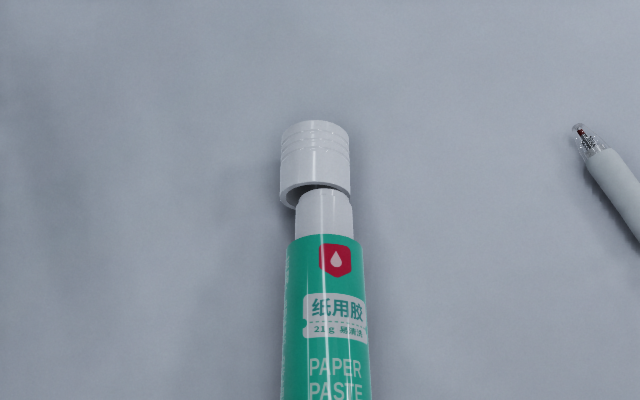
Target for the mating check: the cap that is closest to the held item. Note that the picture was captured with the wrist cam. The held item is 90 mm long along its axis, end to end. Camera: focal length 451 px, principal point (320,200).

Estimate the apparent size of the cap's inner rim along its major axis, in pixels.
59 px
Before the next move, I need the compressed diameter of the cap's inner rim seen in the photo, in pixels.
26 px
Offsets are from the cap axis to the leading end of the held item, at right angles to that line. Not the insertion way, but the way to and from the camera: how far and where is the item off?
2.0 mm too close to the camera
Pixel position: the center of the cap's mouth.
(315,198)
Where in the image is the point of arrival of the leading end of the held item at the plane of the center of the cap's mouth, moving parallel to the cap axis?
(323,195)
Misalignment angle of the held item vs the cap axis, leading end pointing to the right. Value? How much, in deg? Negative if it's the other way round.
-0.1
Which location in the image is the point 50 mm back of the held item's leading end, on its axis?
(325,348)
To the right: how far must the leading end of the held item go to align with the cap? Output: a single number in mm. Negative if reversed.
-3.1
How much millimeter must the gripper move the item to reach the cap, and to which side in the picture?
3.1 mm to the left
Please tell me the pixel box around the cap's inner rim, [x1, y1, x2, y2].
[285, 184, 344, 210]
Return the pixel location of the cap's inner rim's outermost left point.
(285,198)
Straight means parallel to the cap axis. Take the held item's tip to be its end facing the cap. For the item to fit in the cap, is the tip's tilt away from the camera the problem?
Yes
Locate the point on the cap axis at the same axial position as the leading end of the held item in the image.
(315,204)
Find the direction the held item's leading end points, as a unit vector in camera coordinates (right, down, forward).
[-0.01, -0.84, 0.54]
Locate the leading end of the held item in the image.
(323,202)
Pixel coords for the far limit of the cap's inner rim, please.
(315,210)
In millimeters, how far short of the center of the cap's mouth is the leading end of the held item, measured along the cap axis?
2.5 mm
